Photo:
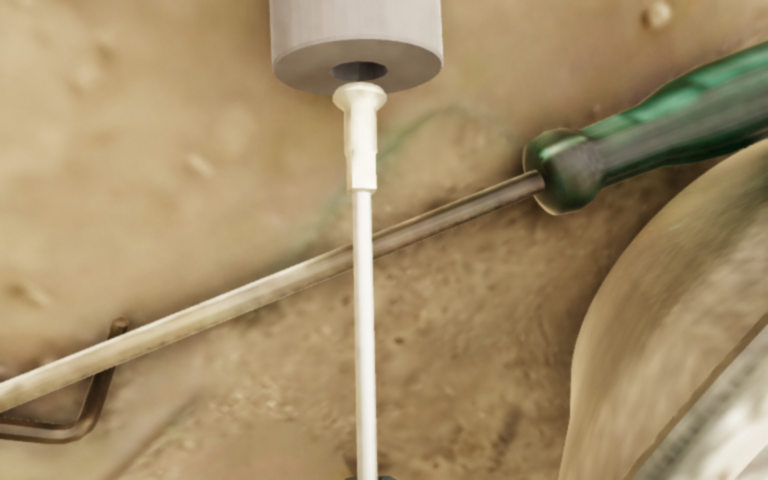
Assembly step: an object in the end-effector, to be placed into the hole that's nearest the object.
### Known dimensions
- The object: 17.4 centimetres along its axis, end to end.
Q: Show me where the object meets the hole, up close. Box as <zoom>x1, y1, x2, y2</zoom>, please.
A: <zoom>270, 0, 520, 250</zoom>
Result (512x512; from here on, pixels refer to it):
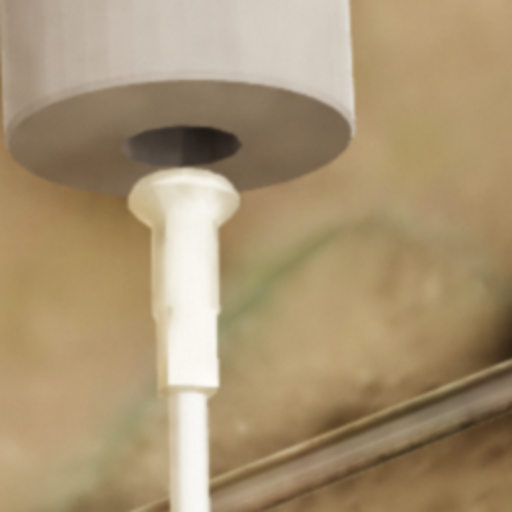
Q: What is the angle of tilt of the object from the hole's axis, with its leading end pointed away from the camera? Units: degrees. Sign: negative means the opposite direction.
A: +6.2
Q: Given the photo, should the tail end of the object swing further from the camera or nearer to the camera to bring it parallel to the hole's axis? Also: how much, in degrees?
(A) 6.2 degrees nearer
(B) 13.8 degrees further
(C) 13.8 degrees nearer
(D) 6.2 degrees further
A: D
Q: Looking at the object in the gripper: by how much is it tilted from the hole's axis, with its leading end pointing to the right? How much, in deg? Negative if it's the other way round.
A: +1.4
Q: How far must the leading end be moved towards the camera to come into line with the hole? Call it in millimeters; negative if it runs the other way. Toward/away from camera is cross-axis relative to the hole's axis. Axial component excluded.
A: -4.1
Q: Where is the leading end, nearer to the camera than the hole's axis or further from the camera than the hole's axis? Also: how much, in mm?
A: nearer, 4.1 mm
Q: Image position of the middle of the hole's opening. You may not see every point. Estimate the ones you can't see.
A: (181, 147)
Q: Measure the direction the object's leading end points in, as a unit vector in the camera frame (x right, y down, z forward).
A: [-0.03, -0.99, 0.15]
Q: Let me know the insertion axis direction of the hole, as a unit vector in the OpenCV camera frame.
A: [-0.05, -1.00, 0.04]
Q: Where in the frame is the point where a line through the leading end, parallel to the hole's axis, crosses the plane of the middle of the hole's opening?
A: (181, 130)
